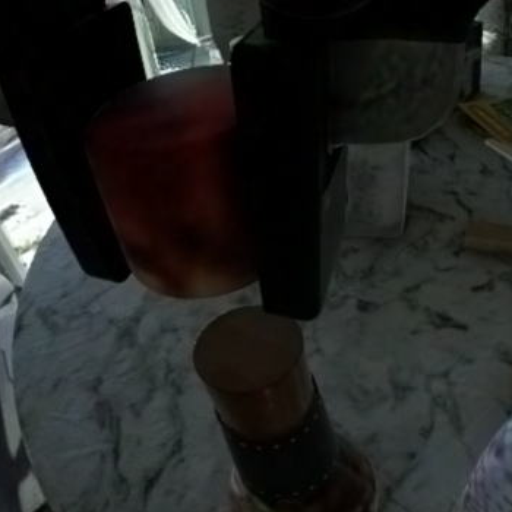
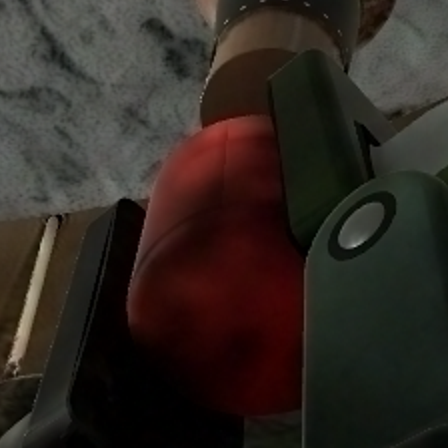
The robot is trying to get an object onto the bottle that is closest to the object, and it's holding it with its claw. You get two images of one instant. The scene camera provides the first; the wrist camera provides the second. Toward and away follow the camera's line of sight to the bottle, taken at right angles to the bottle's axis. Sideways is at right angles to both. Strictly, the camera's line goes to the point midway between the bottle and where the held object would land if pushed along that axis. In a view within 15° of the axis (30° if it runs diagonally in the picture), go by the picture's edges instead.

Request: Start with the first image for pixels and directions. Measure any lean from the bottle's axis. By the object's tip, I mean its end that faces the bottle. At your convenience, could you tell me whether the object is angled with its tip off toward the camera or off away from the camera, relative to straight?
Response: Away
